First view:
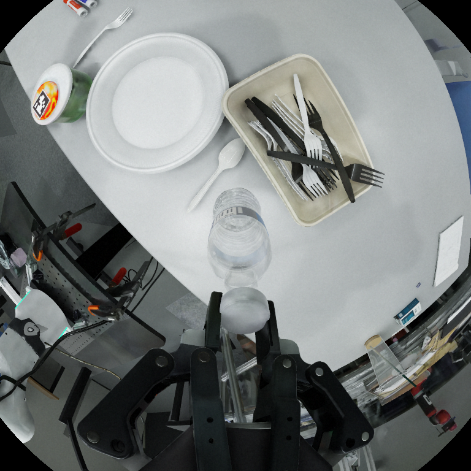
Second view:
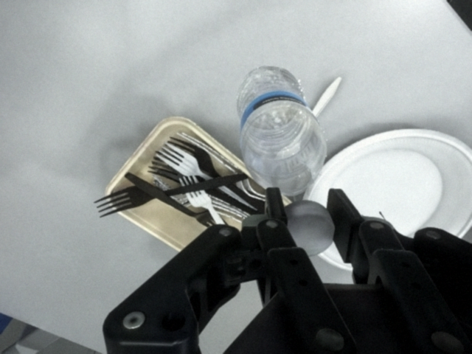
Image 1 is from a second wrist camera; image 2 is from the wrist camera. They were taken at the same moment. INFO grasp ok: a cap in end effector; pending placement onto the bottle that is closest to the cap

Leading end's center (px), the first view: x=243, y=304
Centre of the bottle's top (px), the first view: x=241, y=286
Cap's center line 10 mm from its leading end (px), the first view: x=244, y=316
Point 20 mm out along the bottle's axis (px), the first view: x=242, y=305
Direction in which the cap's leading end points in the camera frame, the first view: [-0.01, -0.40, 0.91]
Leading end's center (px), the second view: x=302, y=221
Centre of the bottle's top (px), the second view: x=293, y=186
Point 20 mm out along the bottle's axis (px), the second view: x=298, y=206
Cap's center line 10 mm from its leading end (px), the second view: x=305, y=234
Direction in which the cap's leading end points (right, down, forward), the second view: [0.00, -0.51, 0.86]
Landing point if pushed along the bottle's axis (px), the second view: x=294, y=195
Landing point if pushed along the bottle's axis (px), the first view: x=241, y=279
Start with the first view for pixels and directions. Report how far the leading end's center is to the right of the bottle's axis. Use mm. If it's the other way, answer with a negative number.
0.5
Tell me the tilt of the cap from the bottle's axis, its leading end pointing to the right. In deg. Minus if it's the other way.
0
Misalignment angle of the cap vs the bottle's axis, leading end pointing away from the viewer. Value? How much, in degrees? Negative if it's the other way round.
1
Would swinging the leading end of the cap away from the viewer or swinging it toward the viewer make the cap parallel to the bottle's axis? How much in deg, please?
1 degree toward
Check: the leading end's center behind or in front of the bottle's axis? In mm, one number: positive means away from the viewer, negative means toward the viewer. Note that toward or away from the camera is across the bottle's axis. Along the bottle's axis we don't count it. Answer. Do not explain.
-6.2
